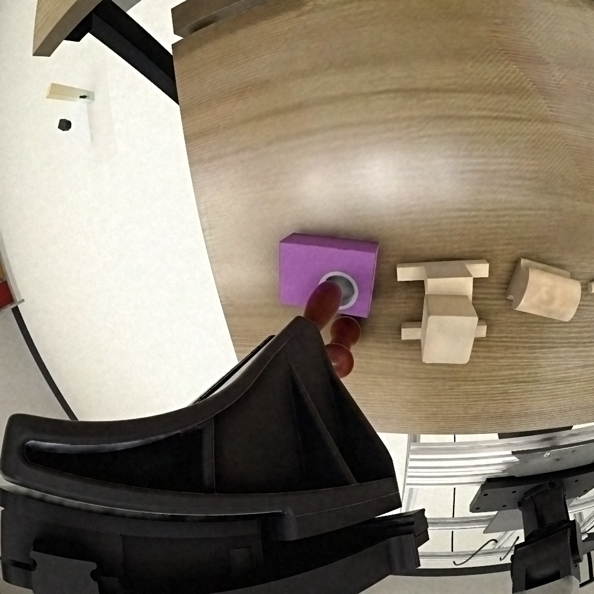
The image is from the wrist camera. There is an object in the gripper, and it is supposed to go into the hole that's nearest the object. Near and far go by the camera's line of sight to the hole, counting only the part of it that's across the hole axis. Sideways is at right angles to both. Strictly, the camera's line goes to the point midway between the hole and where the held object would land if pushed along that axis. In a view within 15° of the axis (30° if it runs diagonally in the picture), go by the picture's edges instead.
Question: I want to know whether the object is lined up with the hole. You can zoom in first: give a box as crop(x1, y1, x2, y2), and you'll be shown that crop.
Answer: crop(290, 240, 390, 340)
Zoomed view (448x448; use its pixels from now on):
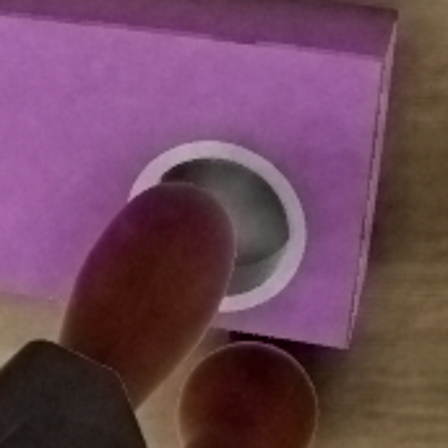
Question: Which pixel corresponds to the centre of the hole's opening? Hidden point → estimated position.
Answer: (214, 228)
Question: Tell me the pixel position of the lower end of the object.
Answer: (181, 232)
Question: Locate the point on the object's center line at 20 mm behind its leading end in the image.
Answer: (147, 292)
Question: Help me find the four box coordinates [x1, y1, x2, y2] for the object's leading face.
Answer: [125, 178, 238, 284]
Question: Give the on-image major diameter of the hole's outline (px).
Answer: 150
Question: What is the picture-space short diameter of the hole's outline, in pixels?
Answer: 135
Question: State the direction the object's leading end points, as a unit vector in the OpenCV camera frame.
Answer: [0.32, -0.41, 0.85]
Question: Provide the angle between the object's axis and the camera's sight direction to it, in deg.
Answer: 27
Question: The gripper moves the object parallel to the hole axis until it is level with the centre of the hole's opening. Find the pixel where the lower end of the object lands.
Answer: (193, 210)
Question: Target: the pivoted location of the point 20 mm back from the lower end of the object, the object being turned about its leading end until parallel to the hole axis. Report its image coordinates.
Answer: (147, 292)
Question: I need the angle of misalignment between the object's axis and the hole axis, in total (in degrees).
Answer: 0
